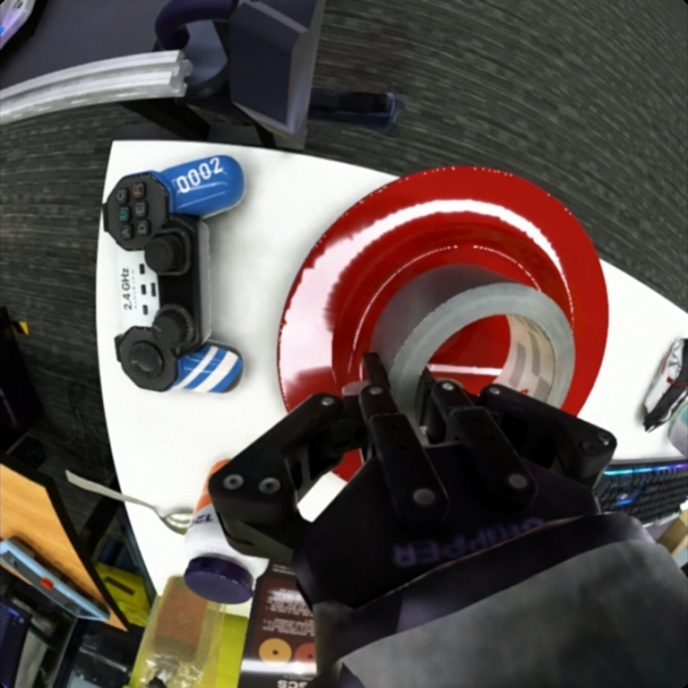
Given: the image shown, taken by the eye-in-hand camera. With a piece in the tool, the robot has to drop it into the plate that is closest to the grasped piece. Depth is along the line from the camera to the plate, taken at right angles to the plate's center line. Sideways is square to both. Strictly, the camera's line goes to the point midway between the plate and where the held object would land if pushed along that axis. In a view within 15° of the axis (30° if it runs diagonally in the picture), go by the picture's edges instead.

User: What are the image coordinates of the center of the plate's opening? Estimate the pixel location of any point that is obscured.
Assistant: [471, 368]
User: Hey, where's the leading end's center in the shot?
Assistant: [456, 350]
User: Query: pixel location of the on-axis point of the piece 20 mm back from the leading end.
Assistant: [469, 365]
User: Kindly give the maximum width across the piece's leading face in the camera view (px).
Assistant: 171
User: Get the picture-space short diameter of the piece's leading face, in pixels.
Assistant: 147
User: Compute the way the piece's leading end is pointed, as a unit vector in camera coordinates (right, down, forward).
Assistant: [-0.07, -0.37, 0.93]
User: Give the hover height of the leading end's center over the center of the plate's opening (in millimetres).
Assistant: 21
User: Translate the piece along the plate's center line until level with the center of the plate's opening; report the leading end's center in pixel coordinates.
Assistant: [444, 338]
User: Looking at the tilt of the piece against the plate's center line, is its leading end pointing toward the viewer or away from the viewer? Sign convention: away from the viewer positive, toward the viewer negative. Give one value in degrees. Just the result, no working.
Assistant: -1.4
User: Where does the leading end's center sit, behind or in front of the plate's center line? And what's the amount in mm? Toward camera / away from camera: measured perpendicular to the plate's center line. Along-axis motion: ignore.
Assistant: 31 mm in front
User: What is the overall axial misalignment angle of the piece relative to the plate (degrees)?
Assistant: 1.4
